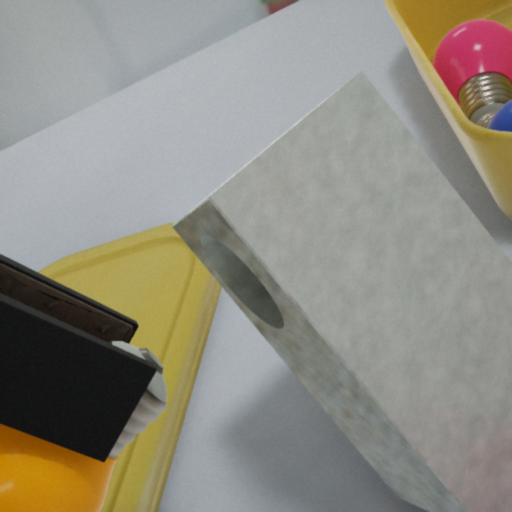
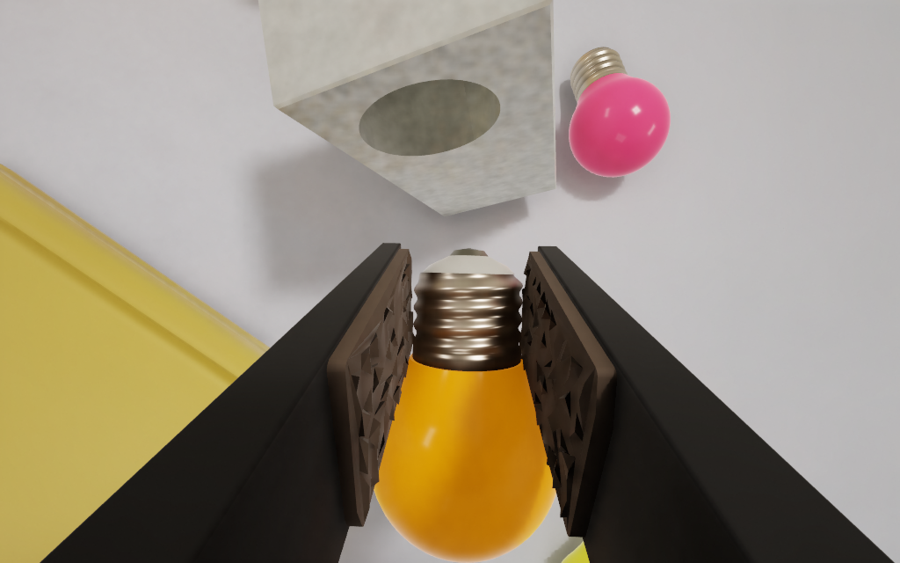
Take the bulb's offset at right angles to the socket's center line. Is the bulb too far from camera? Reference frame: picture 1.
No
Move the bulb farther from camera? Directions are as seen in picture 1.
Yes
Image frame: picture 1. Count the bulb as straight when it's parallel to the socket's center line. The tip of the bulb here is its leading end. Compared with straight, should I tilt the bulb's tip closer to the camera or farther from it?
Farther from the camera.
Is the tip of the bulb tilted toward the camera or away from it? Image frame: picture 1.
toward
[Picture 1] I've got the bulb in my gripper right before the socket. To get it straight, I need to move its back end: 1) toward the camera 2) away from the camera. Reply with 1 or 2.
1
